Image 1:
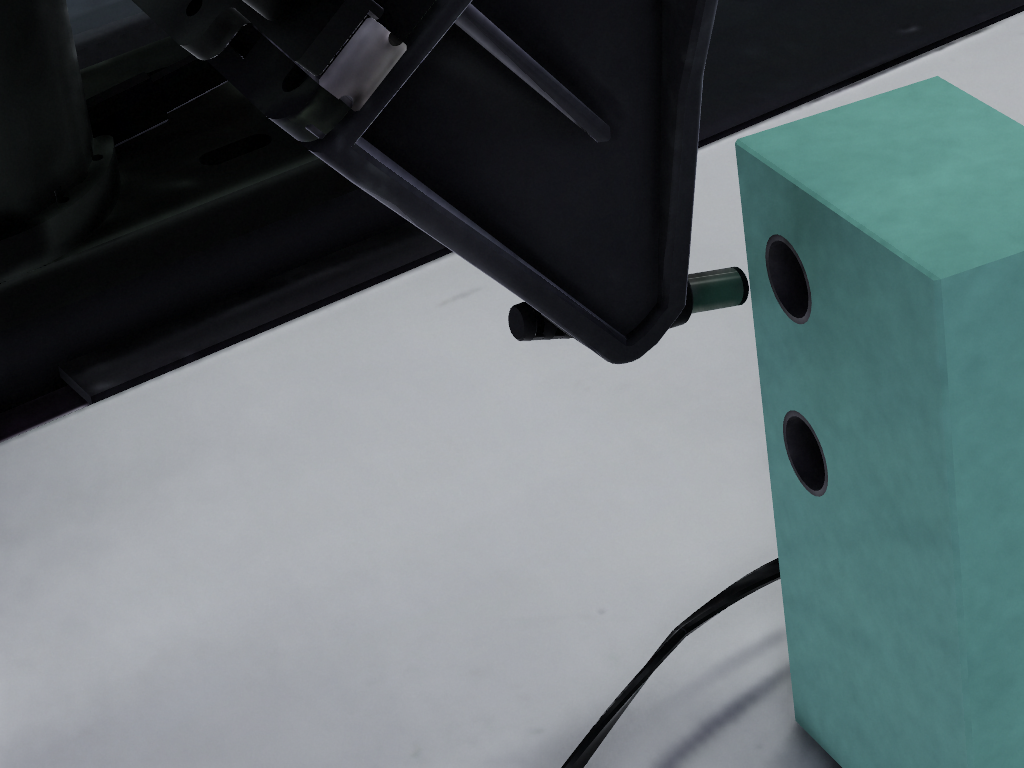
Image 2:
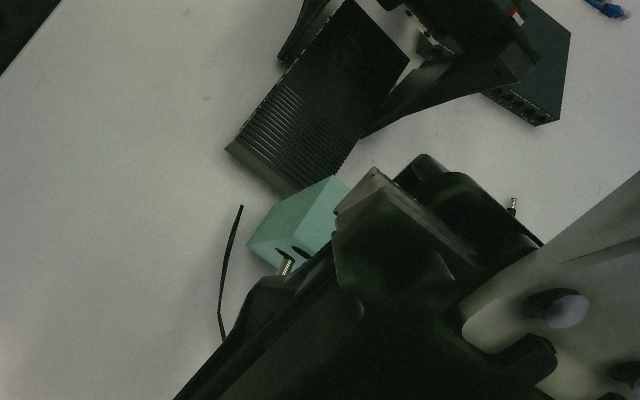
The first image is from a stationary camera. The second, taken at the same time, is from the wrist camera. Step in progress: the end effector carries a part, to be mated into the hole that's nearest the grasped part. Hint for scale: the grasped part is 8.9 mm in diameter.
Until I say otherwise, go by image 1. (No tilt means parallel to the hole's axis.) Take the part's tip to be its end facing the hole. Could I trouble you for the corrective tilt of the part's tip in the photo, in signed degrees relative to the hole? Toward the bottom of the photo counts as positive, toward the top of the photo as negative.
-7°
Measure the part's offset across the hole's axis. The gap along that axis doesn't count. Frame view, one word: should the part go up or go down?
down
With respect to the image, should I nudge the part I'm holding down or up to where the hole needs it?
down
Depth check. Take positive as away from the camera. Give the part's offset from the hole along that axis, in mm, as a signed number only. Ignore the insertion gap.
+3.6
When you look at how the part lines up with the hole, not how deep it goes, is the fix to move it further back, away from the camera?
No
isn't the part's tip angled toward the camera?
no
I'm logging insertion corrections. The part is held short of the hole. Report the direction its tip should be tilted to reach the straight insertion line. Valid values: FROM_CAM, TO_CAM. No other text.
TO_CAM
